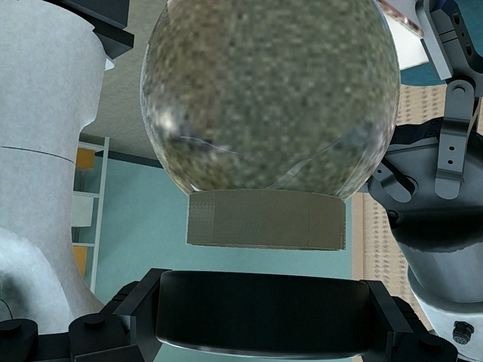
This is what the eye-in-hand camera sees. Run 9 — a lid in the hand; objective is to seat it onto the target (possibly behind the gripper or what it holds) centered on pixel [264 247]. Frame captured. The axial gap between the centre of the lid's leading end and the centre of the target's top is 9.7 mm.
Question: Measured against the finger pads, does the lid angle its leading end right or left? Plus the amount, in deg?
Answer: Left, 0.3°
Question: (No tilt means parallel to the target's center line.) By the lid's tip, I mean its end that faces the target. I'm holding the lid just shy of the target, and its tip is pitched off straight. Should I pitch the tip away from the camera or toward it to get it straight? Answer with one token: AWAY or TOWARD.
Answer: TOWARD
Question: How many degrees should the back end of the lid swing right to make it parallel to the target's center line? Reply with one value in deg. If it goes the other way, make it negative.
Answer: 0.5
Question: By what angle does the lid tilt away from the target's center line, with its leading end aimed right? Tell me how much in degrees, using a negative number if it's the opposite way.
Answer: 0.5
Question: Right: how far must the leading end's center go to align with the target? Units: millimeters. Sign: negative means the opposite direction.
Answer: -0.2
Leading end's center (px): (263, 276)
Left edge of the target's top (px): (184, 244)
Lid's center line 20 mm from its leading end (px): (260, 342)
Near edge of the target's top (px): (264, 245)
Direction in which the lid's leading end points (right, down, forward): [0.05, -0.97, 0.24]
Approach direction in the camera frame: [0.04, -0.98, 0.17]
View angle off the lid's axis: 88.5°
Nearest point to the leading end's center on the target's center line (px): (263, 274)
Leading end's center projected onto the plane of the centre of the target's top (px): (264, 246)
